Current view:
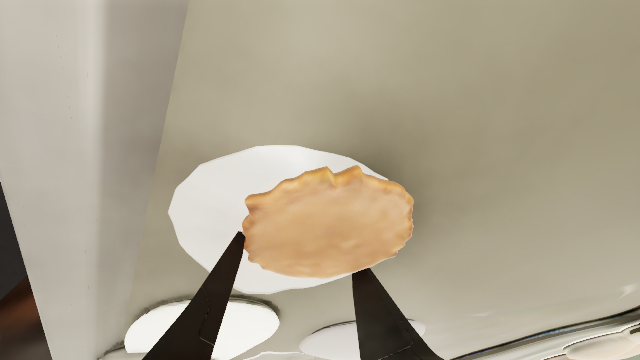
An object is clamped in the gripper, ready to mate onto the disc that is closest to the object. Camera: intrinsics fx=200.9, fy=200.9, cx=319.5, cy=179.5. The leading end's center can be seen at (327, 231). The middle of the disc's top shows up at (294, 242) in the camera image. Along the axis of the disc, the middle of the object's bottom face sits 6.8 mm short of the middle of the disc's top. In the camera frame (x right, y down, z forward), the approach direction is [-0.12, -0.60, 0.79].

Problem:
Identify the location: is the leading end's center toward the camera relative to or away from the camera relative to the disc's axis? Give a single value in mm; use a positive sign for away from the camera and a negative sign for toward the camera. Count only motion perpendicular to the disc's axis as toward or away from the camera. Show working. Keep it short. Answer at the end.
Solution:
Leading end at (327, 231), disc at (294, 242)
Gap along the axis ≈ 6.8 mm
Pushed straight on, it lands at (326, 221)
Its miss has a component of 16.9 px toward the camera
Scale that way ≈ 1.06 px/mm
Offset = 16.9 / 1.06 = 15.9 mm
Final answer: -15.9
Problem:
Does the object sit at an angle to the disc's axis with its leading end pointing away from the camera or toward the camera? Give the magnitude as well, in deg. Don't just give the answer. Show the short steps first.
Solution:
Leading end at (327, 231)
10 mm back along its center line: (330, 247)
If it were straight, that would be at (330, 246)
The difference has a component of 0.9 px away from the camera
At about 1.14 px/mm, that's 0.9 / 1.14 = 0.8 mm
Its back end leans asin(0.8 / 10) = 5° that way, so its leading end points toward the camera
Final answer: Toward, 5°
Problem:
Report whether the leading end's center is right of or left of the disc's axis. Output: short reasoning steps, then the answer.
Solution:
Leading end at (327, 231), disc at (294, 242)
Gap along the axis ≈ 6.8 mm
Pushed straight on, it lands at (326, 221)
Its miss has a component of 33.9 px right
Scale that way ≈ 1.66 px/mm
Offset = 33.9 / 1.66 = 20.4 mm
Final answer: Right
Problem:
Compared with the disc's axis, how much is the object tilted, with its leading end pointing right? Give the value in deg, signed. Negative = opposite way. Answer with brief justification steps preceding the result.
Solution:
Leading end at (327, 231)
10 mm back along its center line: (330, 247)
If it were straight, that would be at (330, 246)
The difference has a component of 0.7 px left
At about 1.92 px/mm, that's 0.7 / 1.92 = 0.4 mm
Its back end leans asin(0.4 / 10) = 2° that way, so its leading end points right
Final answer: 2
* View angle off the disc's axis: 54°
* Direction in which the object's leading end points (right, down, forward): [-0.09, -0.66, 0.74]
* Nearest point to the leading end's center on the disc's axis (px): (294, 252)
